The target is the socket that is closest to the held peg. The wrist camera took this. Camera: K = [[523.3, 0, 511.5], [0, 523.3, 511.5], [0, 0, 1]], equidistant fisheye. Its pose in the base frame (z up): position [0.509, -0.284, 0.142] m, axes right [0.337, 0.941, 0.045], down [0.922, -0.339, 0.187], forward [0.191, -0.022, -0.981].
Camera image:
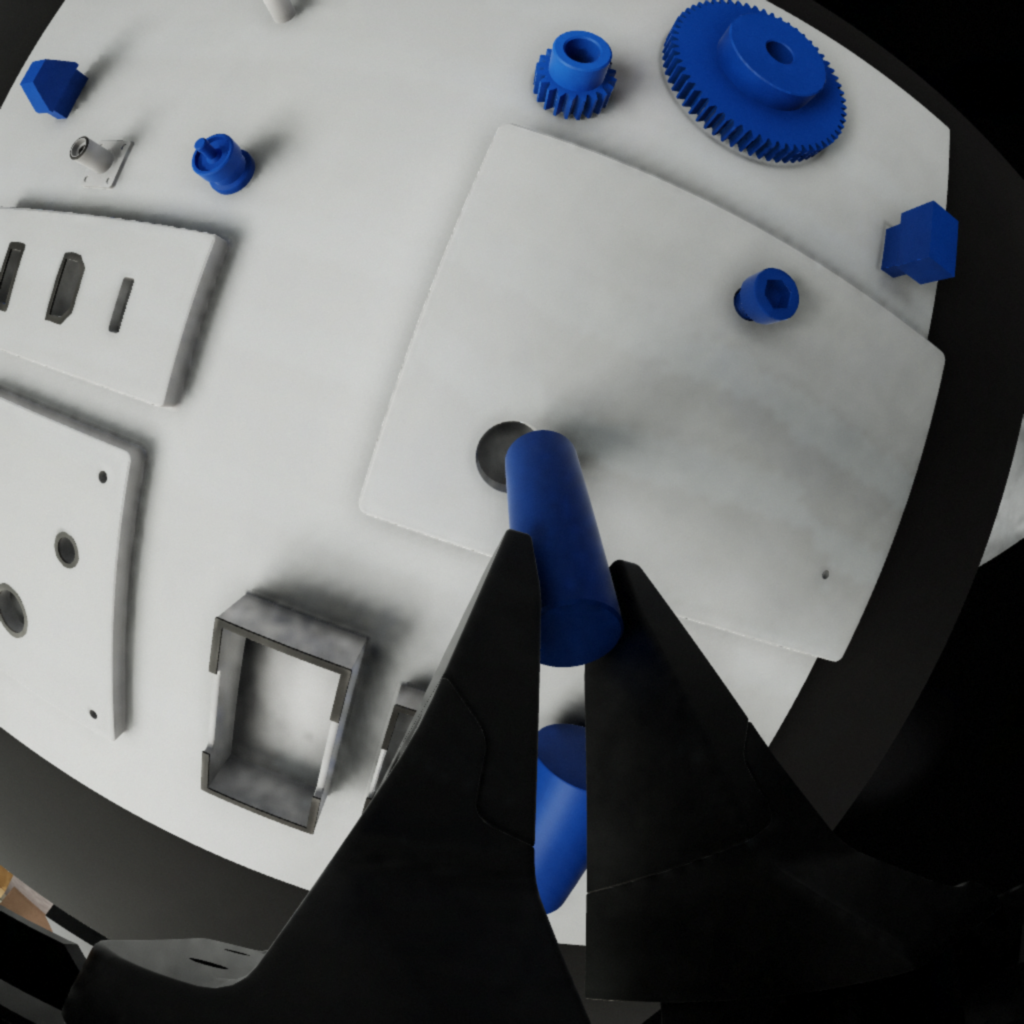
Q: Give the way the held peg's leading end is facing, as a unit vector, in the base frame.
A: [-0.42, 0.14, -0.89]
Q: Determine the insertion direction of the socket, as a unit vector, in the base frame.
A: [0.00, 0.00, -1.00]
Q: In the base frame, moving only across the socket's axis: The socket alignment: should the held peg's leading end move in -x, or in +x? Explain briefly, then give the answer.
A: Move right ≈ -6.1 mm, along [0.34, 0.94, 0.00]
Move down in the image ≈ -0.3 mm, along [0.94, -0.34, 0.00]
x: -6.1 × 0.34 + -0.3 × 0.94 = -2.4 mm
=> -x
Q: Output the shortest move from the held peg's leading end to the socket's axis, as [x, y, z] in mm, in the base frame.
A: [-2.3, -5.7, 0.0]
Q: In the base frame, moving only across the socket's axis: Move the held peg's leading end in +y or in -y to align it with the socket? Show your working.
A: Move right ≈ -6.1 mm, along [0.34, 0.94, 0.00]
Move down in the image ≈ -0.3 mm, along [0.94, -0.34, 0.00]
y: -6.1 × 0.94 + -0.3 × -0.34 = -5.6 mm
=> -y
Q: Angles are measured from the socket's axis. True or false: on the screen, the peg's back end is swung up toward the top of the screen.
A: False
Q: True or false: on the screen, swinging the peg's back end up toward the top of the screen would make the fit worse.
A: False
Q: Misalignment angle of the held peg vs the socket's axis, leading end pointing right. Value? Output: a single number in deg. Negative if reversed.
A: 0
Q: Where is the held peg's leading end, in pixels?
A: (541, 460)
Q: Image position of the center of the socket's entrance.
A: (512, 457)
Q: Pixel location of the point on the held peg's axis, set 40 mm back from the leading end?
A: (563, 592)
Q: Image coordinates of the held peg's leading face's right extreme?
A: (576, 460)
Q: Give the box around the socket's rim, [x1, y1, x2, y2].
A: [476, 421, 548, 492]
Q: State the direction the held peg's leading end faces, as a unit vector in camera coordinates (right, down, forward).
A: [-0.05, -0.61, 0.79]
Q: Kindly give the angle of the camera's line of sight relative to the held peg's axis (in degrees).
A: 32°
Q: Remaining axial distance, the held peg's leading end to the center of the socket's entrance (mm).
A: Hard to tell from nearly end-on: about 0 to 11 mm. A look from the side would settle it.
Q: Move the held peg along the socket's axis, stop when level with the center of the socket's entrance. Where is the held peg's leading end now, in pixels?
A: (538, 458)
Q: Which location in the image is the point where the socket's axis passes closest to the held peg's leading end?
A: (513, 459)
